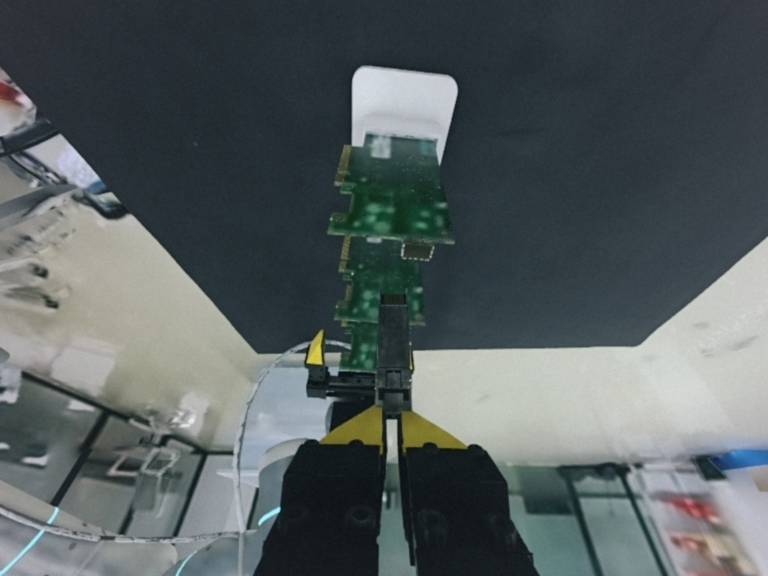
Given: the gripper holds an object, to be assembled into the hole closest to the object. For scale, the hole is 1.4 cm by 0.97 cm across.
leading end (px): [393, 292]
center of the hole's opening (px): [417, 251]
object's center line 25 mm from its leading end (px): [393, 338]
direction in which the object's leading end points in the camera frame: [0.02, -0.79, 0.61]
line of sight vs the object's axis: 53.4°
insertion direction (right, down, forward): [0.03, -0.76, 0.65]
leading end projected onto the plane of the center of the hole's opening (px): [394, 263]

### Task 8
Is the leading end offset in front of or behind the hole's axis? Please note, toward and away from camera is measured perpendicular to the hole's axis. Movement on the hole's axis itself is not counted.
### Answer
behind

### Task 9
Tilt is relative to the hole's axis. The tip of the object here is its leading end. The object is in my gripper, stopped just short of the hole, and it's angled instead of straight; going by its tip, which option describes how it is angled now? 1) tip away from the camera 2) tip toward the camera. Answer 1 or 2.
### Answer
2

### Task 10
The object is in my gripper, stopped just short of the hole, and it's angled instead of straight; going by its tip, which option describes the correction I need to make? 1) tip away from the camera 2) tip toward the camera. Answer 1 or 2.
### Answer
1

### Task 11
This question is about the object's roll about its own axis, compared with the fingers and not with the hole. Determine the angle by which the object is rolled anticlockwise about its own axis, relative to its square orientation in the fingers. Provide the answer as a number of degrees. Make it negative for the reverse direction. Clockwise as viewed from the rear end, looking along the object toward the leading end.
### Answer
+2.8

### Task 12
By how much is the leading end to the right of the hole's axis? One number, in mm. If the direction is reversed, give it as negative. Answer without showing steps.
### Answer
-12.2
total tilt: 3.1°
